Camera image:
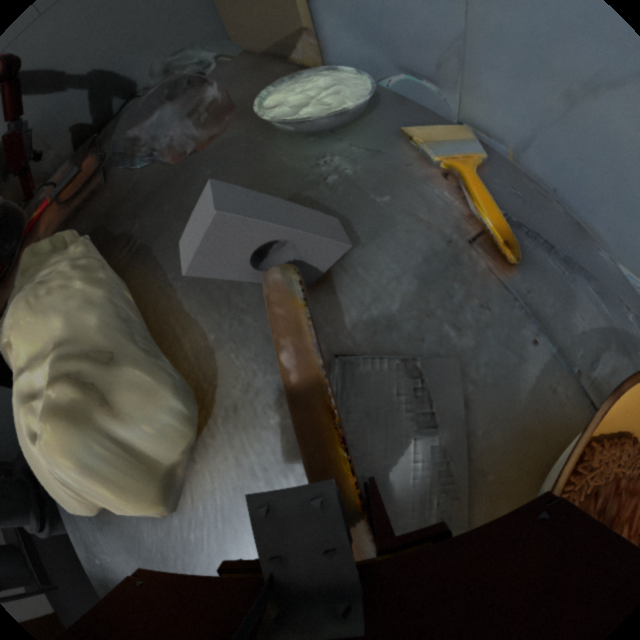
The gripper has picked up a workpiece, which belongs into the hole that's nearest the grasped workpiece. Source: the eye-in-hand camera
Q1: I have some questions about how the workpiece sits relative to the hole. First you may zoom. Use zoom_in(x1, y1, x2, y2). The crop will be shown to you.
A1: zoom_in(200, 210, 420, 430)
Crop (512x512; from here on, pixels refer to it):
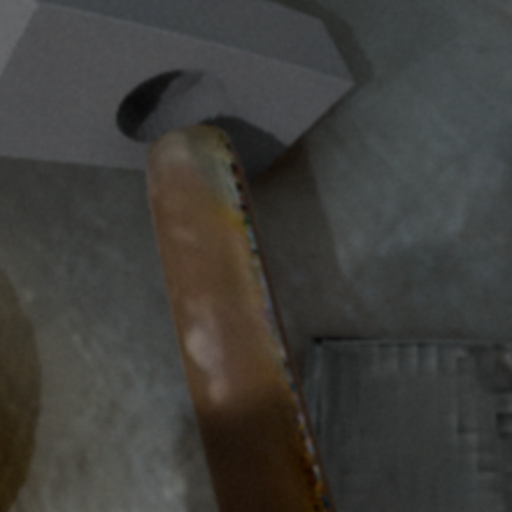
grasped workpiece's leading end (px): [186, 144]
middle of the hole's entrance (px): [172, 108]
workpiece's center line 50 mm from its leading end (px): [227, 306]
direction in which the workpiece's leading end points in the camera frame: [-0.26, -0.90, 0.34]
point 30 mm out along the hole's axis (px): [202, 196]
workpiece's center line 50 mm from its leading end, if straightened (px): [241, 299]
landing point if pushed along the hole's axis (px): [180, 125]
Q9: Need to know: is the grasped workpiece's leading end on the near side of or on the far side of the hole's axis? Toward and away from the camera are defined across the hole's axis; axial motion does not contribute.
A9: far side
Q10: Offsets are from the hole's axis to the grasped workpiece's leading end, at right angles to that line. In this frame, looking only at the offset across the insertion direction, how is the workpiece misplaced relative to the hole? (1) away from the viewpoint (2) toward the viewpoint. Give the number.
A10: 1
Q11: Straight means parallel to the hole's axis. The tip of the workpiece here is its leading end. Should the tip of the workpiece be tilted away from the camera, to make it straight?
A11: Yes
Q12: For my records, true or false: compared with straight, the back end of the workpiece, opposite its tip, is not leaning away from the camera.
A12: False
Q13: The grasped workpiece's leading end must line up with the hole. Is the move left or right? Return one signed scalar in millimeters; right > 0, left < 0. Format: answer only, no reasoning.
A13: -0.6
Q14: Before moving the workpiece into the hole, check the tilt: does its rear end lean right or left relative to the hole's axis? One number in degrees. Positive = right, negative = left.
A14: -4.6
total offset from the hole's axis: 9.5 mm
